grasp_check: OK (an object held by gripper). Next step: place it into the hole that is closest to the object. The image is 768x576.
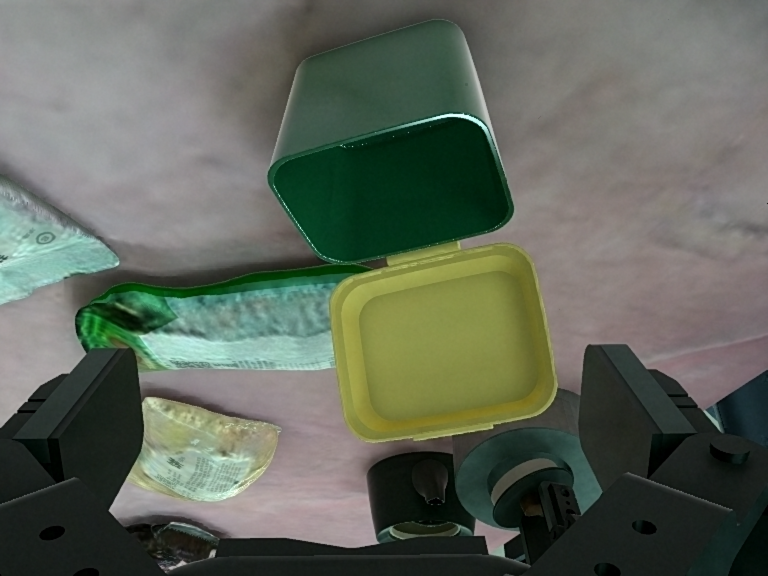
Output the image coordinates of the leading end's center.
x=523, y=483
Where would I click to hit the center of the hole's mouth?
x=530, y=482
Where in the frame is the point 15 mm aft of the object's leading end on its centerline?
x=534, y=500
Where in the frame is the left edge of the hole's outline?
x=487, y=488
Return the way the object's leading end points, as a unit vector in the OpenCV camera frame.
[-0.36, -0.60, 0.72]
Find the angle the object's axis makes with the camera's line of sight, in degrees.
61
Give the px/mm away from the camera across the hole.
1.0
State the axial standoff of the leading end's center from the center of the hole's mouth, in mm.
15
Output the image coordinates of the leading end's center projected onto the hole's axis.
x=533, y=499
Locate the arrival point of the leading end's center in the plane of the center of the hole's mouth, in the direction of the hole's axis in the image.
x=521, y=466
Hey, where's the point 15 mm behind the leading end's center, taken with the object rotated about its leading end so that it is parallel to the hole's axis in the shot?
x=526, y=500
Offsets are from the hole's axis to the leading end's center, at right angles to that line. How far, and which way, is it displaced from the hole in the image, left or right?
4 mm left
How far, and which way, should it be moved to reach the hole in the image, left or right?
4 mm right
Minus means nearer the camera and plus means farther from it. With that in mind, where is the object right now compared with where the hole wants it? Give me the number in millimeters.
-17 mm
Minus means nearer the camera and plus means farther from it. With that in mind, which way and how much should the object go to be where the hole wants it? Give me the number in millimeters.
+17 mm
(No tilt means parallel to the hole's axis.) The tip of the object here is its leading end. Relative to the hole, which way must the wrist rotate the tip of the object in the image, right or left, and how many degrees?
Right, 20 degrees
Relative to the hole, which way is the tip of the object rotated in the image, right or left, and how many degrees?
Left, 20 degrees
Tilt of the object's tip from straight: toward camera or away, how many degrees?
Toward, 12°
